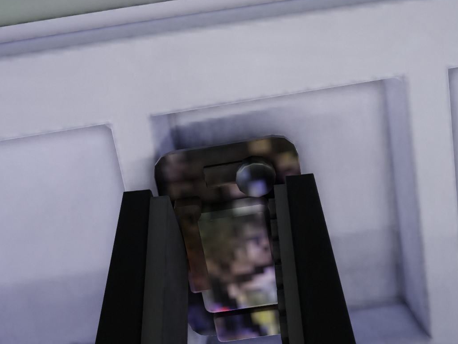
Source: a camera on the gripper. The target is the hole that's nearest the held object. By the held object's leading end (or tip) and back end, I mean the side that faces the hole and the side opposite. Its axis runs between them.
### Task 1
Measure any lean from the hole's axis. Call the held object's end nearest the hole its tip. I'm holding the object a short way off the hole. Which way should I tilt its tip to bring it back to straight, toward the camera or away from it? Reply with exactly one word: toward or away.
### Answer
away
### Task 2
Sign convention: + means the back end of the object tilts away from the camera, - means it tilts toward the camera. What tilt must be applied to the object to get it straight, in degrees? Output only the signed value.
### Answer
-3
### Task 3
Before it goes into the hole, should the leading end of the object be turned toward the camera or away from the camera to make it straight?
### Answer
away
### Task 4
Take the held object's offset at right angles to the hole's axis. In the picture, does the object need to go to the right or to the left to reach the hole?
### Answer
It needs to go to the right.
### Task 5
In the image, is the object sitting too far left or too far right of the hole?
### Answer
Left
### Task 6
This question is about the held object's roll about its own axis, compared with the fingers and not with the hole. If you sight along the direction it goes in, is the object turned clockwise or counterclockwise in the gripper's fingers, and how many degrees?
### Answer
Counterclockwise, 3 degrees
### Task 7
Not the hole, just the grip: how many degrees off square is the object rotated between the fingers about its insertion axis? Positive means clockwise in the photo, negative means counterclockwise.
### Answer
-3°
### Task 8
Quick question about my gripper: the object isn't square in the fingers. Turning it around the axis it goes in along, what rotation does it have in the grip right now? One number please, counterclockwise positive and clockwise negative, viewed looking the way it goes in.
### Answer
3°
